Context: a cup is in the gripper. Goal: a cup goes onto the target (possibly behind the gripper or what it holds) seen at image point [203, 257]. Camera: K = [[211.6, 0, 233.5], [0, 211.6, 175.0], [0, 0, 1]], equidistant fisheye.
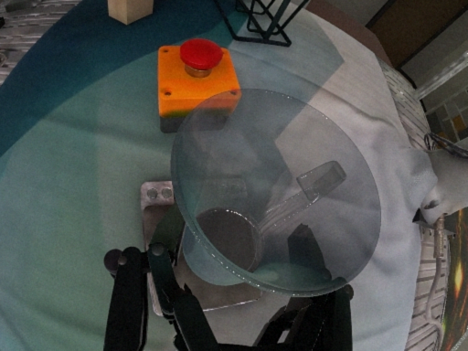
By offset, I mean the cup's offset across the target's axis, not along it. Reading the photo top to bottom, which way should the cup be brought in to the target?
Toward the bottom
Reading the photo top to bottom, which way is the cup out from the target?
Toward the top
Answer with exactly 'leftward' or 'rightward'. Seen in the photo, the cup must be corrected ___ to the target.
leftward
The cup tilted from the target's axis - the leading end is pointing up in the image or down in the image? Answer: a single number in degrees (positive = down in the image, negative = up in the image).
13
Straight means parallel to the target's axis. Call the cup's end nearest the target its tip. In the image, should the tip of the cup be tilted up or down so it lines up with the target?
up
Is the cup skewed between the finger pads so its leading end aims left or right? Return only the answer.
left
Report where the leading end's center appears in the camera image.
(223, 245)
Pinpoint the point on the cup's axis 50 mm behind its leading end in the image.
(240, 228)
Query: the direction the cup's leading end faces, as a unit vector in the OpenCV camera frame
[-0.26, 0.51, 0.82]
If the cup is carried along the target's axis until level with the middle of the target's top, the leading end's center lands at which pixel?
(220, 245)
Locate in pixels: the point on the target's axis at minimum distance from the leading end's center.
(205, 257)
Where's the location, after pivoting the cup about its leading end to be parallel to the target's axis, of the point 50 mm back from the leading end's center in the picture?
(242, 245)
